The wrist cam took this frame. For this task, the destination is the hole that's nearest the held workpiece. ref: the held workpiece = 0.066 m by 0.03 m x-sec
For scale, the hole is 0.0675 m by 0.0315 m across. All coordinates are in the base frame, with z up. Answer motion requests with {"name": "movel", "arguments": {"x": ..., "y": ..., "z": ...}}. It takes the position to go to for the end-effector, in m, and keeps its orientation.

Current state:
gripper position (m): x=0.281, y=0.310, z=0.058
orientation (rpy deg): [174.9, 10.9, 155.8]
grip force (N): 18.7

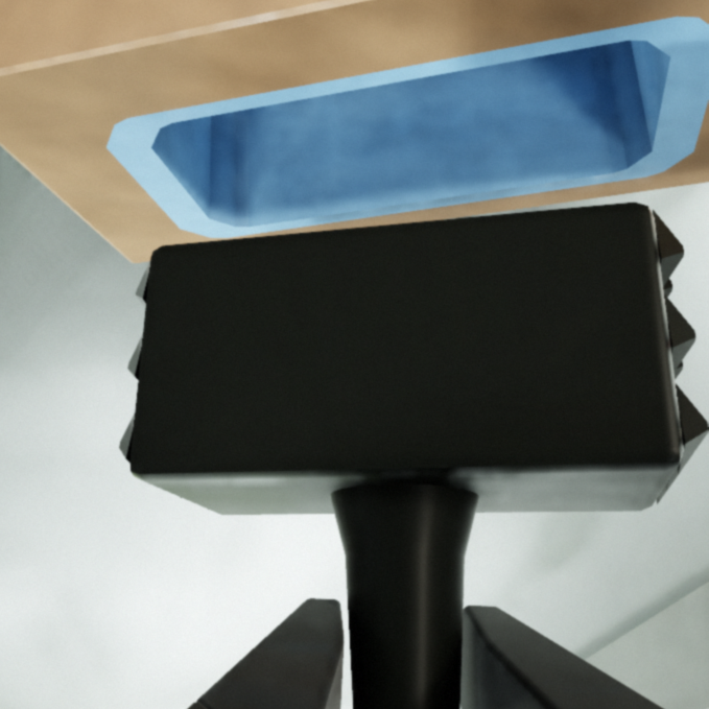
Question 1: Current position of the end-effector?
x=0.281, y=0.310, z=0.058
